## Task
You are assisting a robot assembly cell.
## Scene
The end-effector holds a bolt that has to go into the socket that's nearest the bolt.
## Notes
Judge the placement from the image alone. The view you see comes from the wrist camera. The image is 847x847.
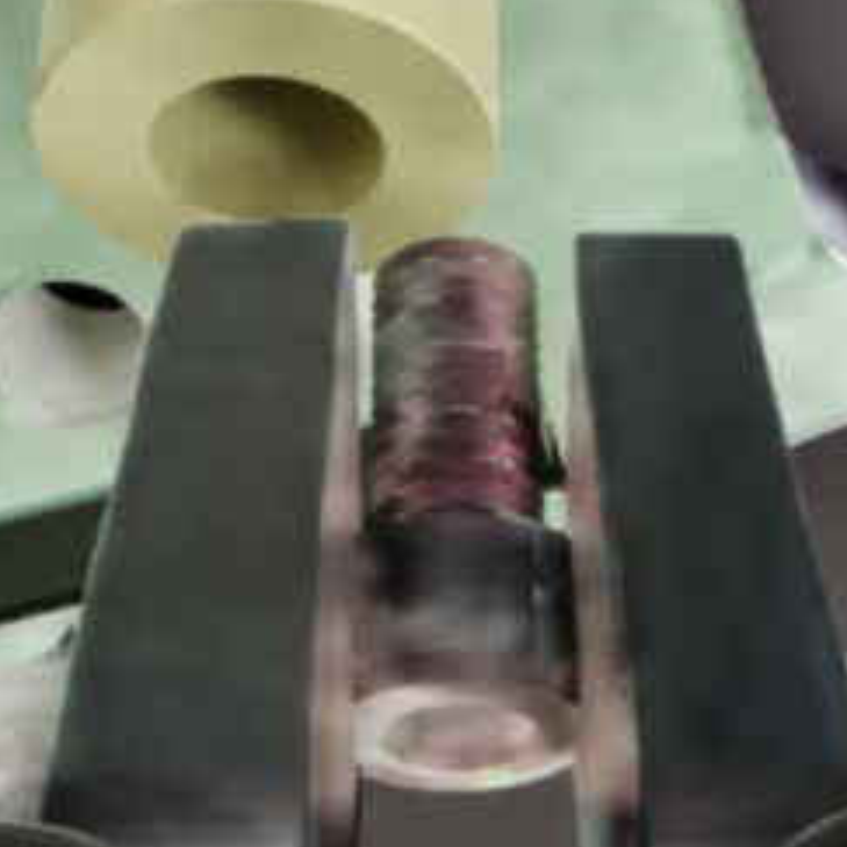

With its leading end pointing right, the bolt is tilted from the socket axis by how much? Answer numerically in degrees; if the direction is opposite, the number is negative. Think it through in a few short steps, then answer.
Leading end at (454, 288)
20 mm back along its center line: (458, 662)
If it were straight, that would be at (456, 670)
The difference has a component of 1.5 px right
At about 23.21 px/mm, that's 1.5 / 23.21 = 0.1 mm
Its tail end leans asin(0.1 / 20) = 0° that way
=> 0
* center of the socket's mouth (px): (267, 153)
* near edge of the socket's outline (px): (264, 75)
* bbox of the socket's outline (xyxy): [147, 75, 386, 224]
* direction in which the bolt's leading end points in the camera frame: [-0.03, -0.85, 0.53]
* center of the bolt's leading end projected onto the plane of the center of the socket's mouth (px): (454, 156)
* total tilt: 2°
